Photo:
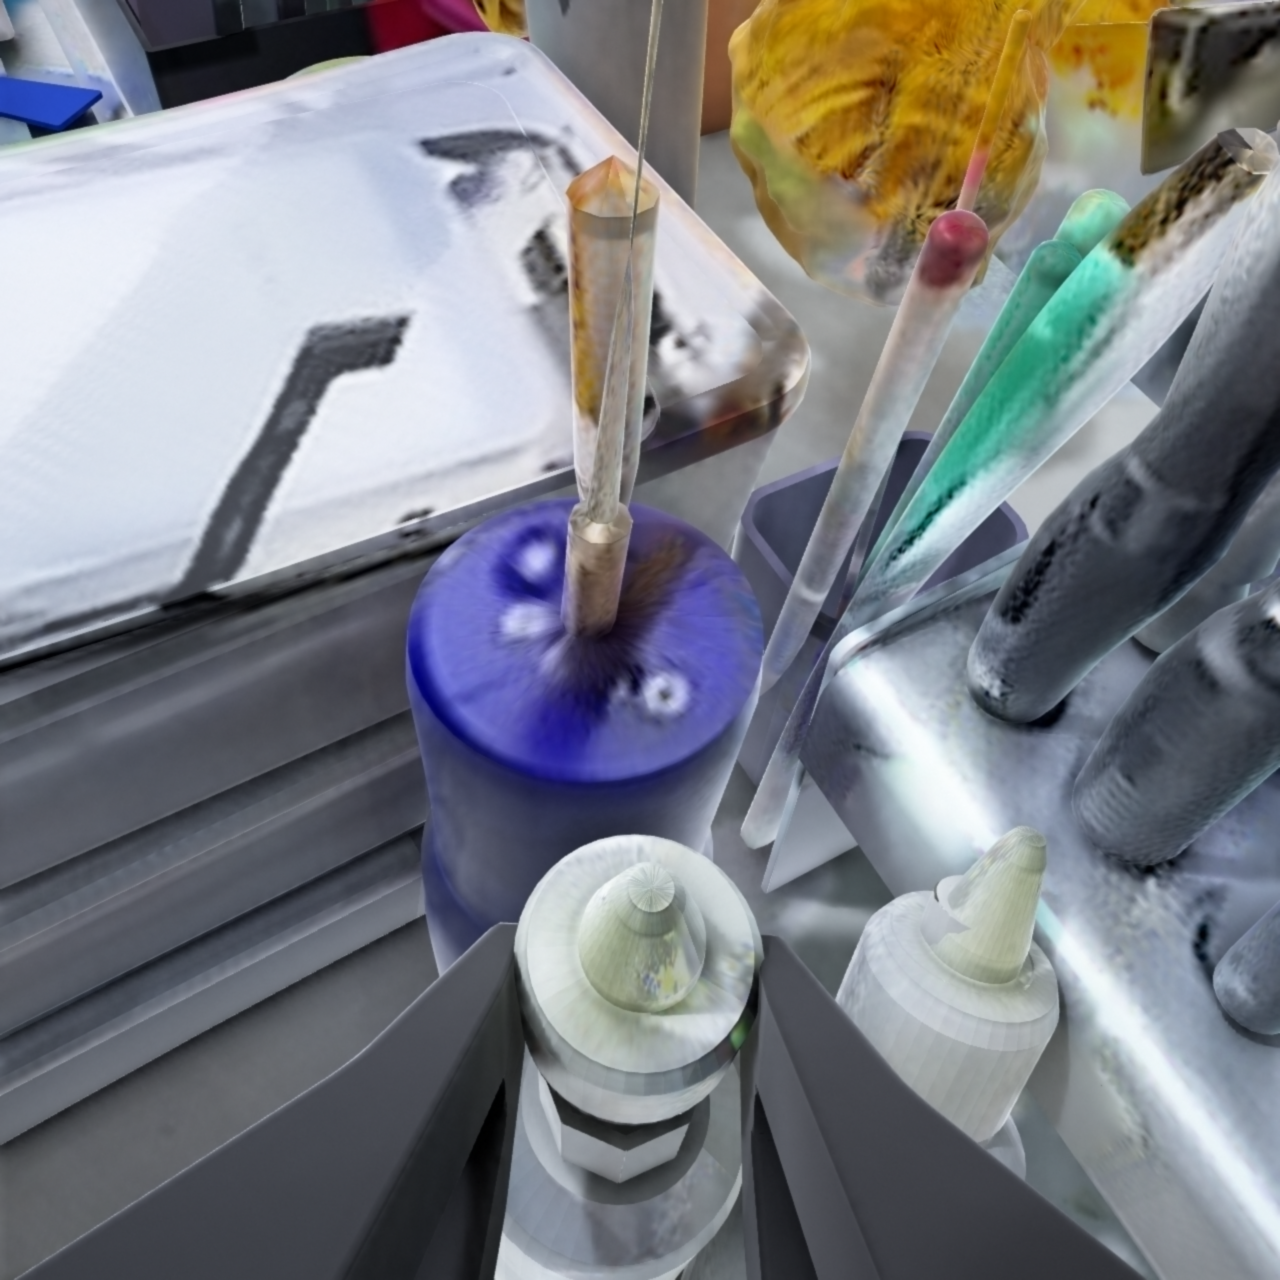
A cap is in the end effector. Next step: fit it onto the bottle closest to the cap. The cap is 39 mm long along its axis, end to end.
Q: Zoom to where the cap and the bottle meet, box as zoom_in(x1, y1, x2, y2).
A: zoom_in(330, 660, 880, 1210)
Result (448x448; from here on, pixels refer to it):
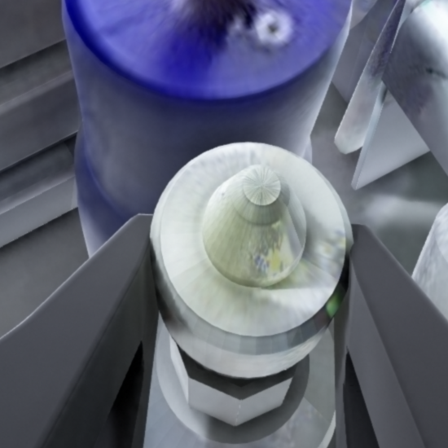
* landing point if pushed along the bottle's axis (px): (242, 294)
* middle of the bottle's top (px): (240, 323)
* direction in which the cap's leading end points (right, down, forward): [-0.03, 0.51, 0.86]
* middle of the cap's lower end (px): (243, 284)
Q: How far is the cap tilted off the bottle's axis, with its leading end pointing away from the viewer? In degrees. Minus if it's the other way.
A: 4
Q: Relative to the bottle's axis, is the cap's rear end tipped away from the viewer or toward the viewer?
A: toward
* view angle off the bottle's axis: 15°
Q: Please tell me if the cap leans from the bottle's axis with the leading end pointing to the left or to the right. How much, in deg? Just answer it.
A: 1° right
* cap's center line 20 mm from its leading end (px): (248, 239)
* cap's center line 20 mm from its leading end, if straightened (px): (252, 228)
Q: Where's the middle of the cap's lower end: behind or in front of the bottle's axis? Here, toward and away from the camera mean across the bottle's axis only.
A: behind
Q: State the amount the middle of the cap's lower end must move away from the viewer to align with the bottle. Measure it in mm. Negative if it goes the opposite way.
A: -3.7
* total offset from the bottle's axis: 3.7 mm
